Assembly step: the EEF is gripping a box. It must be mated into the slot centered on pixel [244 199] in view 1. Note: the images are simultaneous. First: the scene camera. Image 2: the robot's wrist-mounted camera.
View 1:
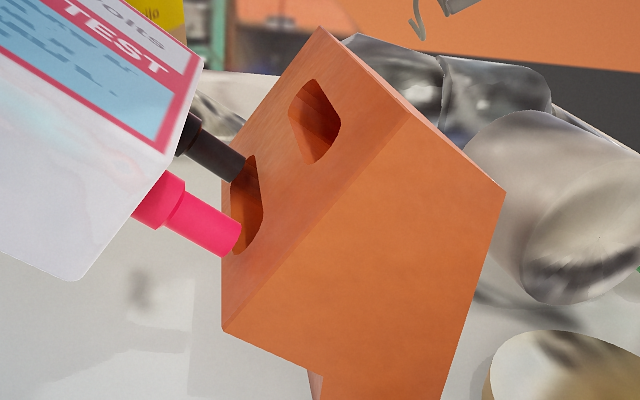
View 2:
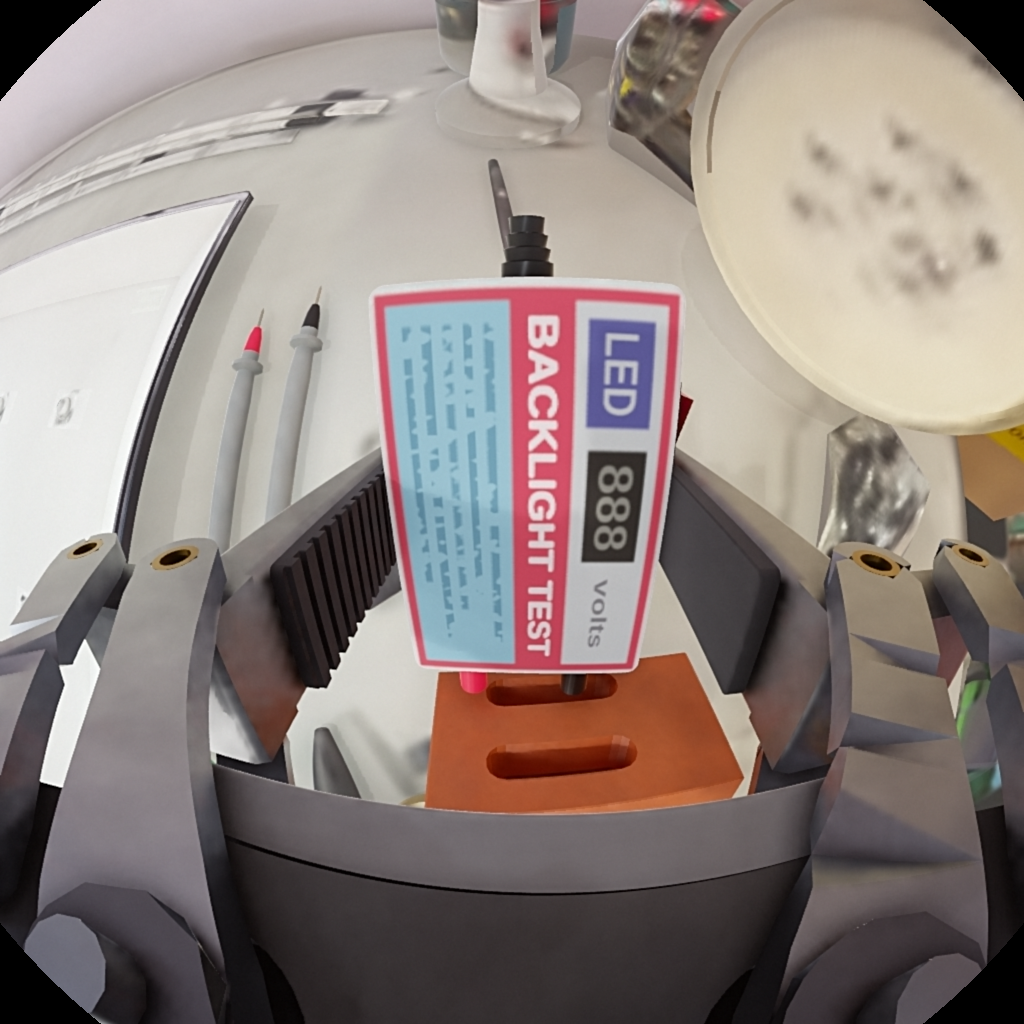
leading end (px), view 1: [233, 201]
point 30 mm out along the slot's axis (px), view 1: [134, 133]
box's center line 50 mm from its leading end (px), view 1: [12, 64]
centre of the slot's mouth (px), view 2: [552, 689]
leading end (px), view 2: [523, 685]
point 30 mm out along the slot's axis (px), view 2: [554, 615]
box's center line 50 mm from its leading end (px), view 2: [523, 543]
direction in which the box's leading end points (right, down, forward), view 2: [0.01, 0.90, 0.44]
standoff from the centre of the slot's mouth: 4.9 mm
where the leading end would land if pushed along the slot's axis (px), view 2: [523, 695]
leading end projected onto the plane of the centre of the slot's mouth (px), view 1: [251, 211]
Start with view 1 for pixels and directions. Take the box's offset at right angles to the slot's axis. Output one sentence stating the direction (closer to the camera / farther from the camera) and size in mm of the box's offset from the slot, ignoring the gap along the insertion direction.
The box is 9.1 mm closer to the camera.
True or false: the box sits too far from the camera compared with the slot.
False
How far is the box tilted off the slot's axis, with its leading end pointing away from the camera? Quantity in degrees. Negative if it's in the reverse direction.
-1
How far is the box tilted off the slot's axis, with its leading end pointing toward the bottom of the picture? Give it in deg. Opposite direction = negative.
+1
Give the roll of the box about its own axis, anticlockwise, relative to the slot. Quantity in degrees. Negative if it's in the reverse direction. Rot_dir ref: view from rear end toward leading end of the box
-5
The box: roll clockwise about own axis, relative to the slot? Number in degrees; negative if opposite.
+5
